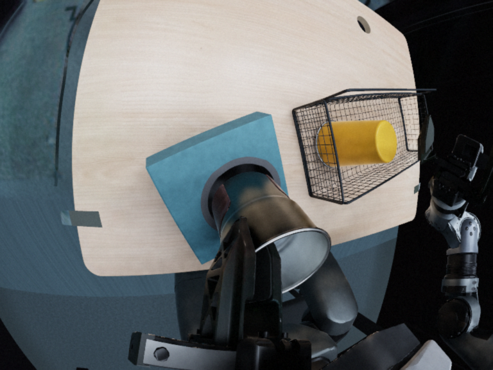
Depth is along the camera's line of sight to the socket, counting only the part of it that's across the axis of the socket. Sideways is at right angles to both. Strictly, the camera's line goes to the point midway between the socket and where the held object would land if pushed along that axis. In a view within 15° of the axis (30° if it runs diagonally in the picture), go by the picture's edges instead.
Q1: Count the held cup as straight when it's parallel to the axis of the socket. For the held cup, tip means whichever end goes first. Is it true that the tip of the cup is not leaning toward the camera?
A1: No
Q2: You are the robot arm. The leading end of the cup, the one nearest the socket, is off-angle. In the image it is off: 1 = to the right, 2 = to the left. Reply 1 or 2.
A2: 1
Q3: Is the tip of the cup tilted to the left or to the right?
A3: The tip is tilted to the right.
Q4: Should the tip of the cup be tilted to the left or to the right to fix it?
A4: The tip should be tilted to the left.
